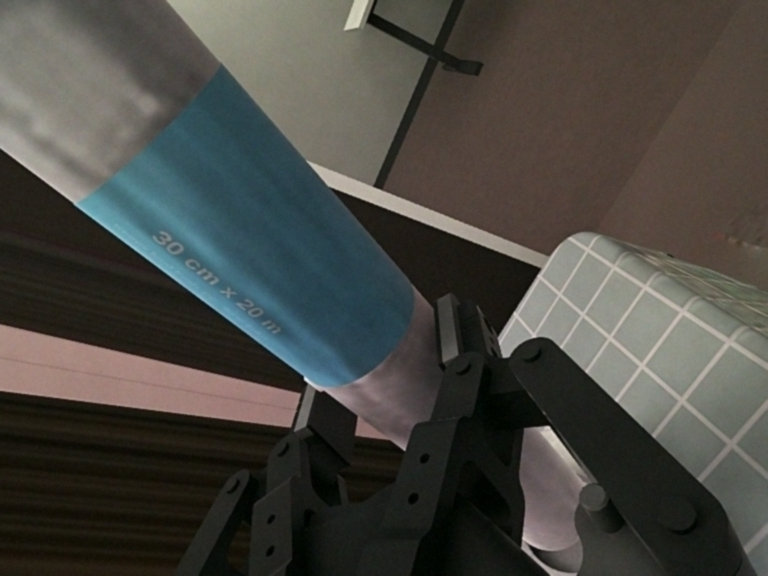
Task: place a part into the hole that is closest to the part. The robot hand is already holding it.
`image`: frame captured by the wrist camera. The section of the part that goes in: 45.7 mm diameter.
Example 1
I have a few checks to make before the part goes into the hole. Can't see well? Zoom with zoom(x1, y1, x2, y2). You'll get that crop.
zoom(380, 286, 670, 576)
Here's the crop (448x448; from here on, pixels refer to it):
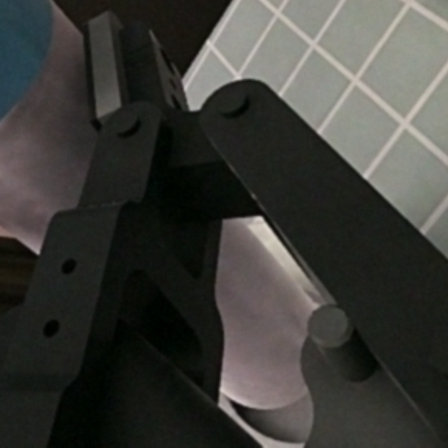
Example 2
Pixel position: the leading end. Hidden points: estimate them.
(261, 339)
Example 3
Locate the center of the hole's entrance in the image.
(286, 364)
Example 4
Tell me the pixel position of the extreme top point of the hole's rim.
(268, 295)
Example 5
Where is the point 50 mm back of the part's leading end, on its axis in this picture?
(206, 288)
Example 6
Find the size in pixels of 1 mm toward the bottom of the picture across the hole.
3.0
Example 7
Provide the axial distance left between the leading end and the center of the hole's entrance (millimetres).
16 mm
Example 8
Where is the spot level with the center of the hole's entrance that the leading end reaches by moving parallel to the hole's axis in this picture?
(271, 354)
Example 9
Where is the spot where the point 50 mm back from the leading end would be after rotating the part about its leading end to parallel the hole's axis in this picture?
(226, 287)
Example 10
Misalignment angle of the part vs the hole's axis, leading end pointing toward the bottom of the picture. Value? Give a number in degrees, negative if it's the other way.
1
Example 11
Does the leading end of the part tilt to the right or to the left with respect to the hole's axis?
Right
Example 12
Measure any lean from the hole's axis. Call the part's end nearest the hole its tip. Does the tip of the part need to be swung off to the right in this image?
No.
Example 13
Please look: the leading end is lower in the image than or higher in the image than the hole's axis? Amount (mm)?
Higher, 4 mm
